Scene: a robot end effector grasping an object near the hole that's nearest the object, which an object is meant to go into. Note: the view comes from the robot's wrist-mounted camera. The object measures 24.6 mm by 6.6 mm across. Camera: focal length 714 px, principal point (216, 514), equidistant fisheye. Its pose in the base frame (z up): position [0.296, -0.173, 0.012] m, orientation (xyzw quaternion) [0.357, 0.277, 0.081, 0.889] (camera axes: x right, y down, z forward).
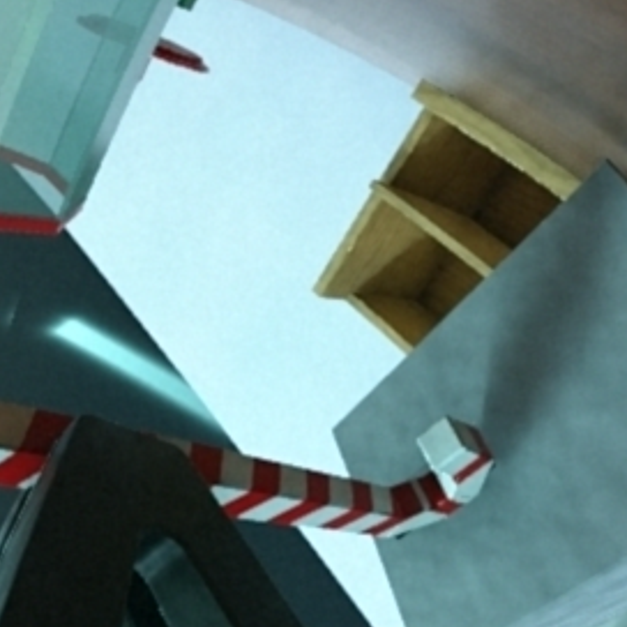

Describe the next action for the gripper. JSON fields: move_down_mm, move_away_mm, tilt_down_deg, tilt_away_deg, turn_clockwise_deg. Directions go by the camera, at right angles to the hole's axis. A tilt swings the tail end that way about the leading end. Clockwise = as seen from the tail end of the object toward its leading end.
{"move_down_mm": -0.8, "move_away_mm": 9.3, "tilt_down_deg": 4, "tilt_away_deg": 9, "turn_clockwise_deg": 3}

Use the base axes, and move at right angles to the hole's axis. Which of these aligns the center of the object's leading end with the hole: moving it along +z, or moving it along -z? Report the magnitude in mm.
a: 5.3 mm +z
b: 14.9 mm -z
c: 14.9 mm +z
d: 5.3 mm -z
a

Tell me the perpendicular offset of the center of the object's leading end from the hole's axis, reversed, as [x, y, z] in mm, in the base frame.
[0.0, -7.7, 5.3]

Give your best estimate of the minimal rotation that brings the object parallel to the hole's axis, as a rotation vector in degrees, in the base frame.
[0, 8, 4]

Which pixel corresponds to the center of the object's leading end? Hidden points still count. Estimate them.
(454, 491)

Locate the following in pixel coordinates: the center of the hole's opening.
(435, 484)

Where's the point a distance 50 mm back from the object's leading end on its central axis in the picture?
(259, 440)

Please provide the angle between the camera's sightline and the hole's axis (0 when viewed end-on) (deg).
39°

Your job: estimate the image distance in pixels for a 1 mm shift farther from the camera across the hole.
4.0

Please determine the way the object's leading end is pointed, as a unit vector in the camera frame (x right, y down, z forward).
[0.73, 0.10, 0.67]

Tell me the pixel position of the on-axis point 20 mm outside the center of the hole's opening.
(362, 474)

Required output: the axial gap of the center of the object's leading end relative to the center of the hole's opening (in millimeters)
5.7 mm

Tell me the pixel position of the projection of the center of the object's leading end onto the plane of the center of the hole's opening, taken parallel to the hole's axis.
(473, 493)

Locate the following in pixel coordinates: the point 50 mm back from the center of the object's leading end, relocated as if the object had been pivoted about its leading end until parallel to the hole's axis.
(219, 463)
